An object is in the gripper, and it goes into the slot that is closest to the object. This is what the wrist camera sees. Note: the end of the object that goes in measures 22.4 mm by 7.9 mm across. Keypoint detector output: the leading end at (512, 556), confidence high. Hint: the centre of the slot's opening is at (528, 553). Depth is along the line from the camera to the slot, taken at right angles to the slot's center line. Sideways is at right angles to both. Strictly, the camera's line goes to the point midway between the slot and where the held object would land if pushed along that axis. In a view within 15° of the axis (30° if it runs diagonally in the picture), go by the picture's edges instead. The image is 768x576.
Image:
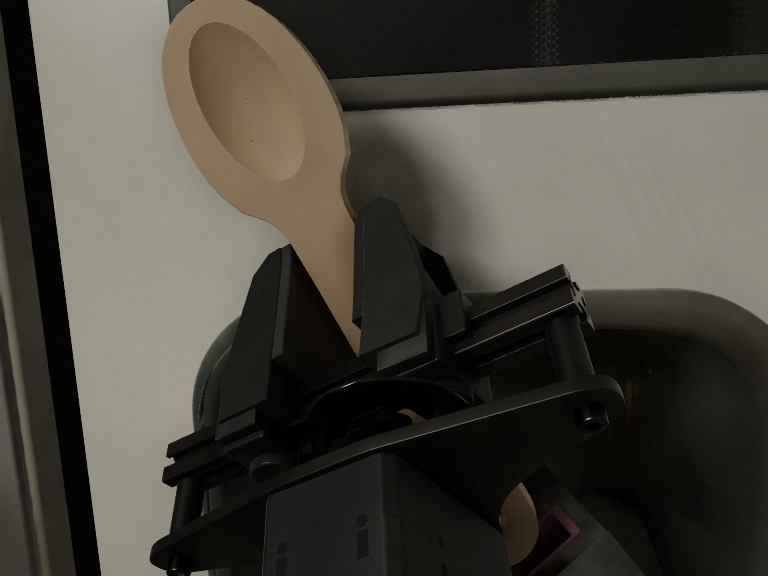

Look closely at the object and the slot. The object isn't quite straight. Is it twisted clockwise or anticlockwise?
clockwise
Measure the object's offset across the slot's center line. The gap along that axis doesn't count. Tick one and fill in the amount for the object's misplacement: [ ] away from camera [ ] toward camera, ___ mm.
Toward camera, 2.9 mm
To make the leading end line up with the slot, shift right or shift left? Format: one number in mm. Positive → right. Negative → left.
+3.4
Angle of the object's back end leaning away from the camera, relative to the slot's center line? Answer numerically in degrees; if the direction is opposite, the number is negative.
+19
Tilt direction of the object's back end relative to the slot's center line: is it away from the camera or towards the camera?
Away
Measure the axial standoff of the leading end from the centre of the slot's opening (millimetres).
7.1
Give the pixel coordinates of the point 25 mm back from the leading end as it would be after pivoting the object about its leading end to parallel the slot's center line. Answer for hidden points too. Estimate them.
(463, 505)
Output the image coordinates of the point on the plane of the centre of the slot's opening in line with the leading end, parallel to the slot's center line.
(525, 570)
